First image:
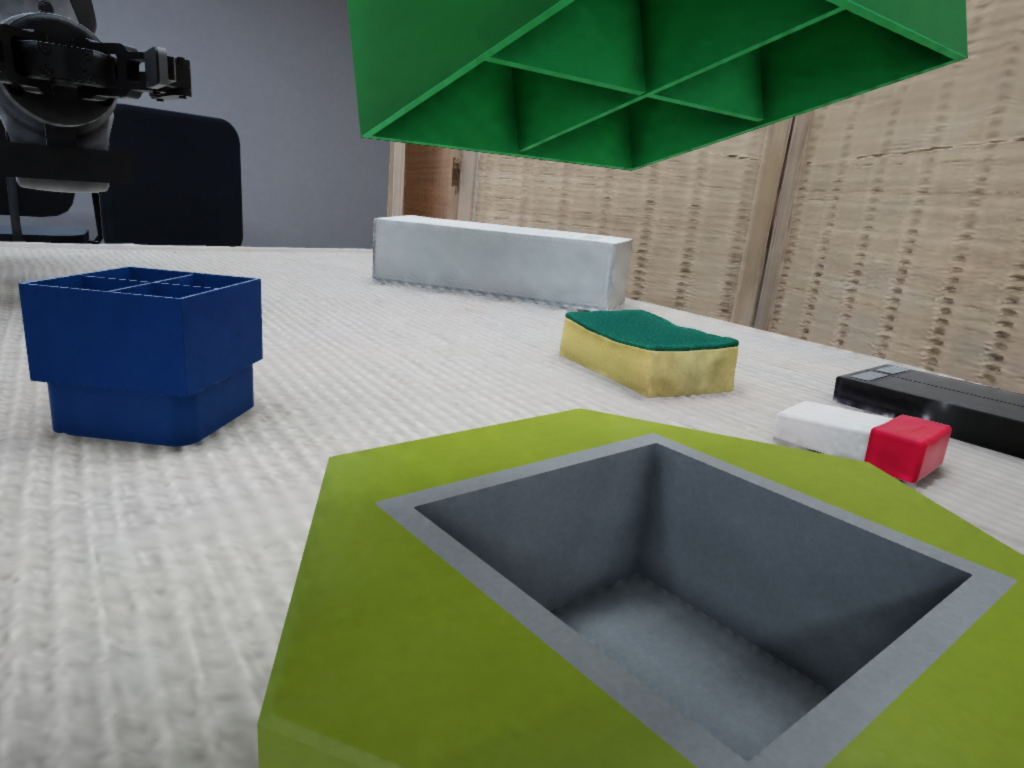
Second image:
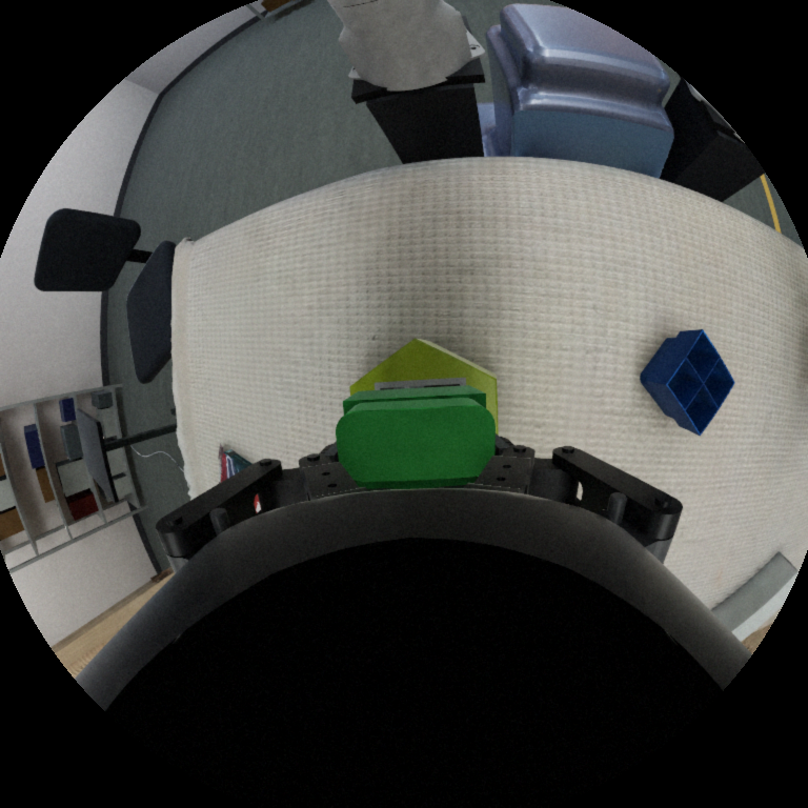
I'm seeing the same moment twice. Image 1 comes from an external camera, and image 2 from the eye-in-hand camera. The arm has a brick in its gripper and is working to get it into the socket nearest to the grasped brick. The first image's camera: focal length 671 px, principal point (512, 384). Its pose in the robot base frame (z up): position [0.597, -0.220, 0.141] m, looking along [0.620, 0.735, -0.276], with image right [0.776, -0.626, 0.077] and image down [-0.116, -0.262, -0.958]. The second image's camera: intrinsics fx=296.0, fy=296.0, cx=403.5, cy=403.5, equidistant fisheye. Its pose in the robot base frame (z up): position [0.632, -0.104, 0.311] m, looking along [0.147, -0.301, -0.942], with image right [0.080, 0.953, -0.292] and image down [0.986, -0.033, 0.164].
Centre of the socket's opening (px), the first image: (683, 539)
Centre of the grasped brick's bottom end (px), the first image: (645, 100)
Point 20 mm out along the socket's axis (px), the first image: (702, 427)
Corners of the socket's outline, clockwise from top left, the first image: (412, 507), (656, 442), (973, 574), (747, 763)
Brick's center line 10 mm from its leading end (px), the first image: (641, 30)
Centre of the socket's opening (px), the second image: (421, 426)
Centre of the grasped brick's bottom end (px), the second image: (416, 442)
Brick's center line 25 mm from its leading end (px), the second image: (417, 457)
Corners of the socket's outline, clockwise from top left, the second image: (379, 388), (459, 384), (463, 464), (387, 463)
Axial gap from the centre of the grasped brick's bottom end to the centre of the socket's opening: 67.9 mm
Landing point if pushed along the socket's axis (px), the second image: (438, 417)
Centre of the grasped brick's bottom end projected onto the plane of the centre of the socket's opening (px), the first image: (594, 515)

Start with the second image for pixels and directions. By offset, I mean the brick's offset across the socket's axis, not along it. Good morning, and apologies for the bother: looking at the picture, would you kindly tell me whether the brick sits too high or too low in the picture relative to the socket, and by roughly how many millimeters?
Too high, by 7.8 mm

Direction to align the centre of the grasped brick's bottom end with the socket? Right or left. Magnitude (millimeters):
Left, 13.5 mm

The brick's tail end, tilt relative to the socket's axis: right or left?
Right

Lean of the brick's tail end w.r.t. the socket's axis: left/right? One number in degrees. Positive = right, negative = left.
15

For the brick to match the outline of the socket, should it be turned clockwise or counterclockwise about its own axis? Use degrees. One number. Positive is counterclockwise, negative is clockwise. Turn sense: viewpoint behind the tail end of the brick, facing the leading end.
1
